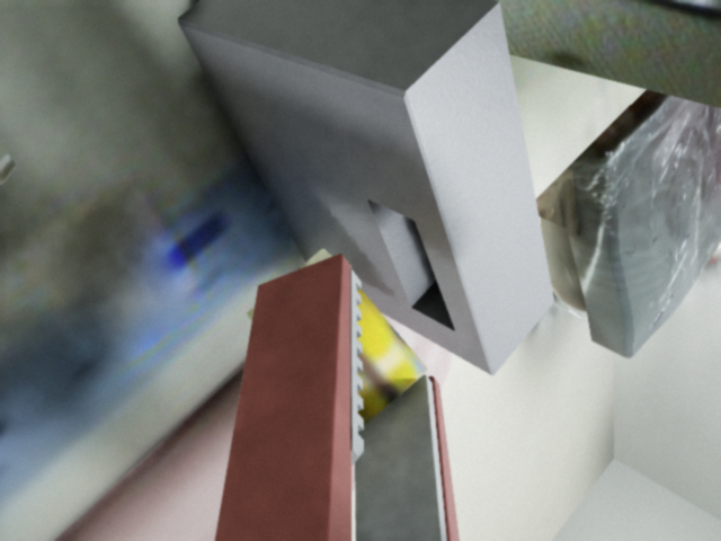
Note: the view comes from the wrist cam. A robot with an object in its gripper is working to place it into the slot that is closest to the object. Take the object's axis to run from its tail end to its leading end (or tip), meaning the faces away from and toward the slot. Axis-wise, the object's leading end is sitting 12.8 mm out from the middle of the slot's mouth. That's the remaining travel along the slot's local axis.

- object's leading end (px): (377, 310)
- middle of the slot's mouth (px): (413, 268)
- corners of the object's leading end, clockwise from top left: (323, 247), (337, 260), (429, 370), (411, 352)
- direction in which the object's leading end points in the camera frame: [0.75, -0.66, 0.06]
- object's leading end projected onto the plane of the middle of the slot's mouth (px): (414, 270)
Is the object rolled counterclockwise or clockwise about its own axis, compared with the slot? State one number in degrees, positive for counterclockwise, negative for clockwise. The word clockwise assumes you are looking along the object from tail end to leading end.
24
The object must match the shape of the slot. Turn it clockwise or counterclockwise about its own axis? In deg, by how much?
24° clockwise
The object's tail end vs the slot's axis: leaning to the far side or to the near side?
far side
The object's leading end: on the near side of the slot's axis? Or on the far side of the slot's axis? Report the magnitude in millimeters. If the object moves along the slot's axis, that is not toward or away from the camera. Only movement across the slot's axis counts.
0.3 mm to the far side
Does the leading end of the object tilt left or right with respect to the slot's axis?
right
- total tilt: 17°
